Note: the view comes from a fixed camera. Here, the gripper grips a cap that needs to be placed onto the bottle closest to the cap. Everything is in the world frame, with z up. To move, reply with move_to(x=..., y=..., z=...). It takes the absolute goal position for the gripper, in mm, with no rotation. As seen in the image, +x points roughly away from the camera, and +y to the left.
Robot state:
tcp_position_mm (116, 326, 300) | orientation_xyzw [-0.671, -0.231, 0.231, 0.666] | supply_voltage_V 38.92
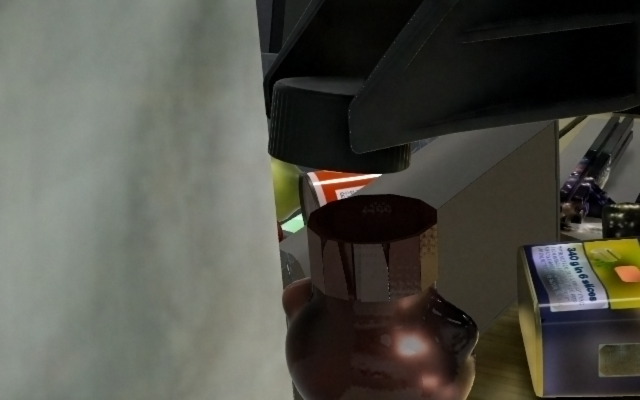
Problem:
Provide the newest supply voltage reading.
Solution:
38.92 V
